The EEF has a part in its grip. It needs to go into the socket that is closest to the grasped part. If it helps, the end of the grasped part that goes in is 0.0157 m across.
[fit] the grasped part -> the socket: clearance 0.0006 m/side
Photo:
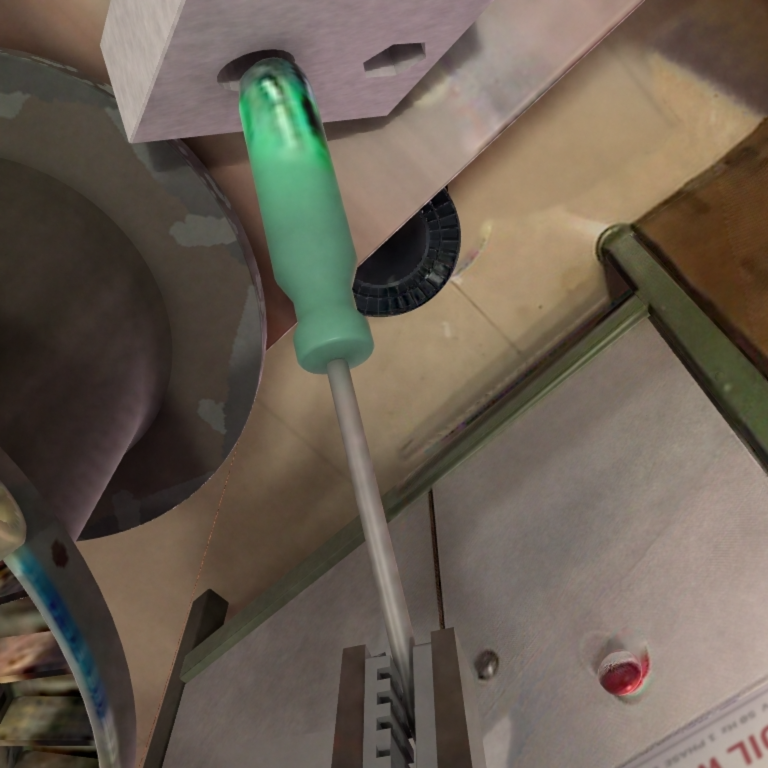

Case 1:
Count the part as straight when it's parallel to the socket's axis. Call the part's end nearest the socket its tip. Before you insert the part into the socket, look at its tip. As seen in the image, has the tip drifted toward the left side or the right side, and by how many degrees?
The right side, 3.0 degrees

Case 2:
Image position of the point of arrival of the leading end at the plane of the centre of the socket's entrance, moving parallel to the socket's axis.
(266, 61)

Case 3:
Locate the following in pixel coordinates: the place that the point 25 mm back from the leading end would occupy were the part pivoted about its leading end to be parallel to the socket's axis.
(306, 190)

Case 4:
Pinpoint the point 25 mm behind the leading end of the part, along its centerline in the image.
(294, 173)

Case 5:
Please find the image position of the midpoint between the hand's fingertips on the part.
(409, 668)

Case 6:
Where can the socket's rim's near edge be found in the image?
(250, 52)

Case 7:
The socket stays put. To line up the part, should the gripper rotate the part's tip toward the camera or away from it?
Rotate the tip 19.3° toward the camera.

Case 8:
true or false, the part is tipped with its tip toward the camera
false

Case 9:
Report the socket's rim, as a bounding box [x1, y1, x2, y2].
[217, 49, 295, 90]

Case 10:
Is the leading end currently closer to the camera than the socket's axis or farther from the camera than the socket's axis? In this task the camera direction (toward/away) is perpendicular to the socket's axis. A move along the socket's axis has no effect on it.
Closer

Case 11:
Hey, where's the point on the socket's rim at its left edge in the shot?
(217, 82)

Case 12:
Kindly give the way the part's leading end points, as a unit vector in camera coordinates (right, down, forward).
[-0.23, -0.90, 0.38]

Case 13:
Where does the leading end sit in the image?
(271, 76)

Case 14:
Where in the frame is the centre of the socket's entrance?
(256, 70)
